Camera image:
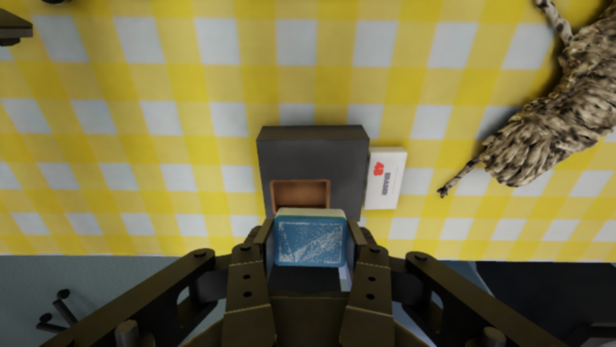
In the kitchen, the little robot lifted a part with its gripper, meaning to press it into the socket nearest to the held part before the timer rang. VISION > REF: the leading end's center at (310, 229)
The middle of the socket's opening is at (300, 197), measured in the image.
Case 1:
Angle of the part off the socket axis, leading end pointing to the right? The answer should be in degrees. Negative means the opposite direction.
1.1

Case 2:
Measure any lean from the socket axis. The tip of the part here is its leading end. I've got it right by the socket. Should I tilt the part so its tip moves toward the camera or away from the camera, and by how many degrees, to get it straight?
Tip toward the camera, 18.7°

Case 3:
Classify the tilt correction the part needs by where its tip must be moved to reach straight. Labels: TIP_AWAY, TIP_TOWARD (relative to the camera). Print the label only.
TIP_TOWARD

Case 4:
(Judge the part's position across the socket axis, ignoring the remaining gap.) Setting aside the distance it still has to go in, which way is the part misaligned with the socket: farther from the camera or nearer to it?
Nearer

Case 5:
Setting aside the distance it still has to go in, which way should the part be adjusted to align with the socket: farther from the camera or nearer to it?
Farther

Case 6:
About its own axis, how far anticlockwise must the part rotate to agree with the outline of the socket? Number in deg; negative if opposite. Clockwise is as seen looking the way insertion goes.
1.9
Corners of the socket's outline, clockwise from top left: (272, 181), (327, 181), (326, 212), (275, 213)
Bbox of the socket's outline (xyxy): [272, 181, 327, 213]
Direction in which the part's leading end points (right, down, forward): [0.02, -0.20, 0.98]
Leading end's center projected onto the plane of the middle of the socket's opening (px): (310, 193)
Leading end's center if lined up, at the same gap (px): (298, 234)
